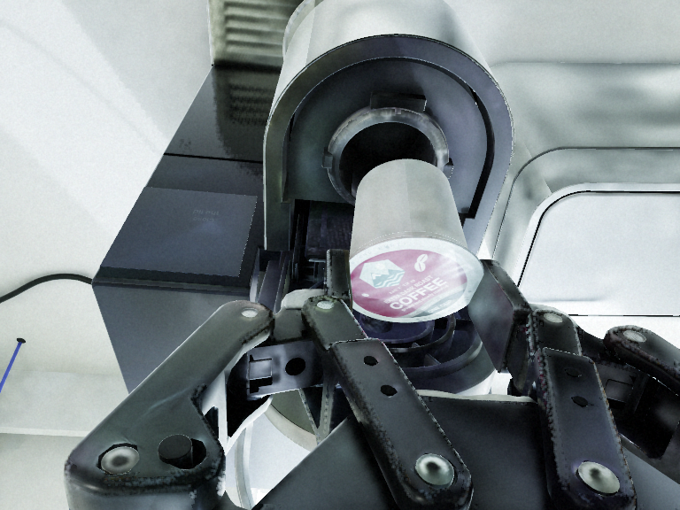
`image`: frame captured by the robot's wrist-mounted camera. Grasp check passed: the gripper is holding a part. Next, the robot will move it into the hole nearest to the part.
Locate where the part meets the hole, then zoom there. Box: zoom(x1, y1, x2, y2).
zoom(220, 0, 600, 380)
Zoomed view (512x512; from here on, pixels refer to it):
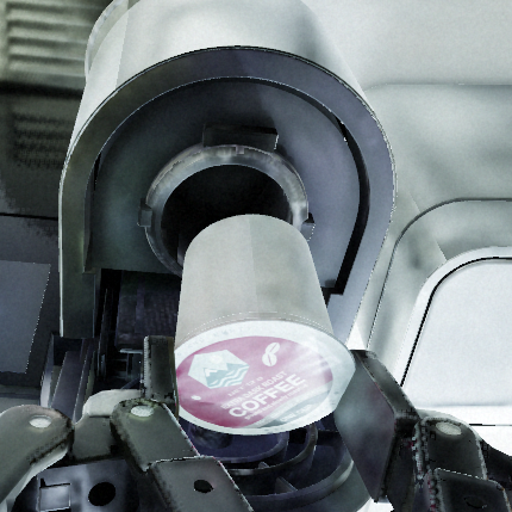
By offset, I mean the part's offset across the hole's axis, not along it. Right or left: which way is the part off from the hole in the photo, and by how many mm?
Right, 5 mm
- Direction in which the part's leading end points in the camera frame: [0.03, -0.78, 0.63]
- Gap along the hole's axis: 37 mm
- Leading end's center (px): [246, 261]
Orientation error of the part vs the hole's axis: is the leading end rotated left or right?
Right
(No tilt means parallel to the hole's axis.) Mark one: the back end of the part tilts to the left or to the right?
left
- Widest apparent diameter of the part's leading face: 126 px
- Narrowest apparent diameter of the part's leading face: 90 px
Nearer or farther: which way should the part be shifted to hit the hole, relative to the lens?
Farther
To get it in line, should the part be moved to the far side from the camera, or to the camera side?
To the far side from the camera, 10 mm.
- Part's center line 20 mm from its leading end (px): [250, 311]
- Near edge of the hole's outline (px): [218, 165]
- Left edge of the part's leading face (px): [184, 268]
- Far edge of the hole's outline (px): [233, 279]
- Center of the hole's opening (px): [226, 226]
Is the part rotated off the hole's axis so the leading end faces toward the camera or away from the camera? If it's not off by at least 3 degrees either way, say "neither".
Toward
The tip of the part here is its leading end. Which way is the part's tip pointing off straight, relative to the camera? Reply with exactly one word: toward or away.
toward
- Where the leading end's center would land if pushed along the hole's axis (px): [237, 199]
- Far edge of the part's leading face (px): [251, 303]
